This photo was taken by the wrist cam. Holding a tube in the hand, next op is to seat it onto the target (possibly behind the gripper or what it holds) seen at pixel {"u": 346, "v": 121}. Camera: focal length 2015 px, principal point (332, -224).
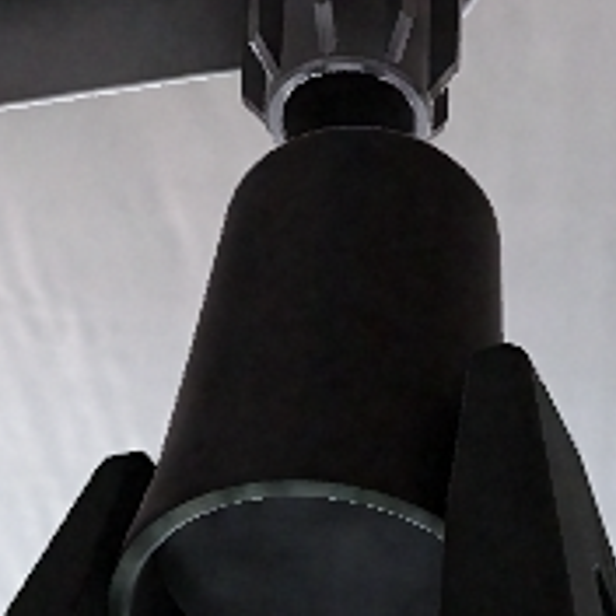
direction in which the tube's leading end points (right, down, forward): [0.09, -0.47, 0.88]
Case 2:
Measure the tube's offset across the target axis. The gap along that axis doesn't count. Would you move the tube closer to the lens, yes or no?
Yes
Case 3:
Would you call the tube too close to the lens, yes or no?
No
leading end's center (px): (363, 227)
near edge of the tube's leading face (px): (369, 117)
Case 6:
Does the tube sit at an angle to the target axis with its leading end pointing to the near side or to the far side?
far side
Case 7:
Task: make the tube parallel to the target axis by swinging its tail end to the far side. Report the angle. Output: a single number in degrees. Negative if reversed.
+7
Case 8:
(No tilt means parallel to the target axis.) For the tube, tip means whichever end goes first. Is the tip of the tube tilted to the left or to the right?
The tip is tilted to the right.
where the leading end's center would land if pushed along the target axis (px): (366, 155)
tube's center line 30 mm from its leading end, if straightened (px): (351, 552)
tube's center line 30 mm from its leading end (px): (329, 514)
